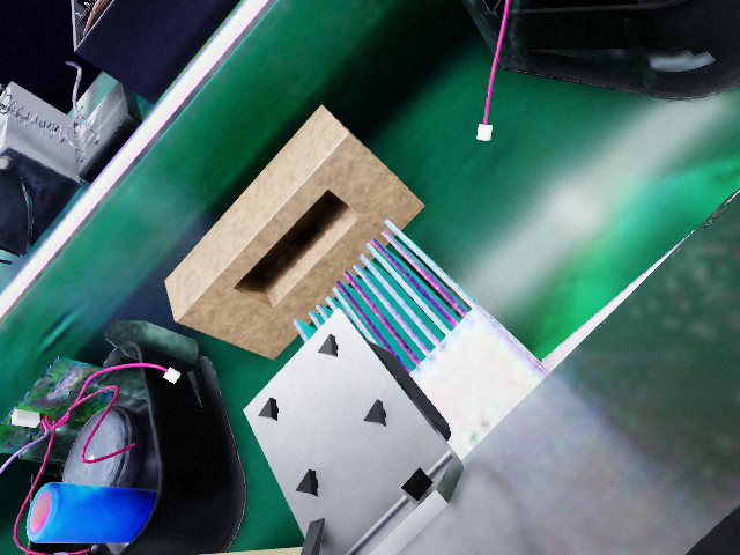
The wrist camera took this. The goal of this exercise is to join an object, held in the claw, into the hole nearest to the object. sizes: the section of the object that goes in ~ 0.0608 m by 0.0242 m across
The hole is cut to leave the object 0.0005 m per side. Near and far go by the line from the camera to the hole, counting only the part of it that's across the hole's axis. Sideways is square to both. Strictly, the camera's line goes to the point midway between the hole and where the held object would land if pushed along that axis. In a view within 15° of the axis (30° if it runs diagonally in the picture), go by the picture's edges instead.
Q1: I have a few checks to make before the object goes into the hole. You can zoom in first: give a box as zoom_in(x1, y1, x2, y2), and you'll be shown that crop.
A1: zoom_in(180, 110, 590, 520)
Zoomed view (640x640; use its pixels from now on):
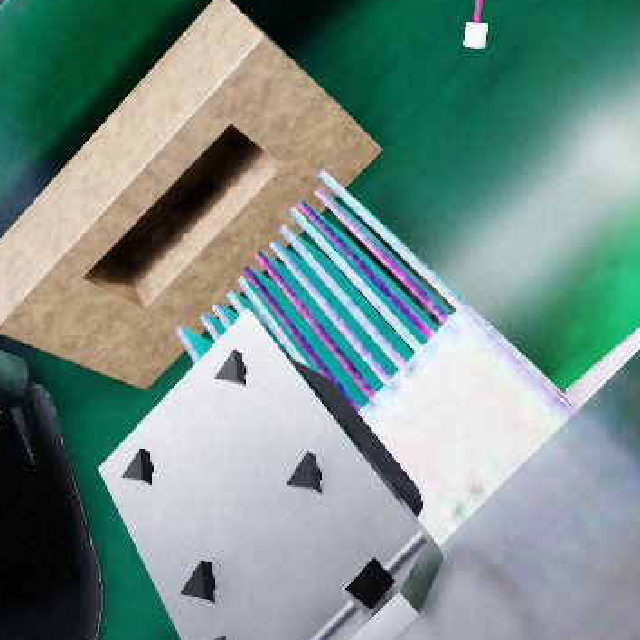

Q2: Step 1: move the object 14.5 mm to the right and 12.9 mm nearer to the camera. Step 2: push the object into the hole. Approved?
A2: Not yet. That move goes the wrong way. Swing the object's back end 4 degrees to the left, pivoting on its leading end. Move the object 14.5 mm to the left and 12.9 mm nearer to the camera. Then guide it straight in.

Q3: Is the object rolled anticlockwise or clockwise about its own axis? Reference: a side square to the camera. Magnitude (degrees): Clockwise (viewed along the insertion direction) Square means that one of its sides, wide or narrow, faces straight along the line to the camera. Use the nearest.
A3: 12 degrees anticlockwise
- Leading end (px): (271, 266)
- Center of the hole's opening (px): (184, 221)
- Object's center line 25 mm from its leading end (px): (314, 319)
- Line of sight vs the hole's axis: 40 degrees
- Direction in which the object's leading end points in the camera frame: [-0.47, -0.56, 0.68]
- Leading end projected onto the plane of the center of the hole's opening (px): (243, 223)
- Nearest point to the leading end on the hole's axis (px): (210, 266)
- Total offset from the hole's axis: 19.4 mm
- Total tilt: 4 degrees
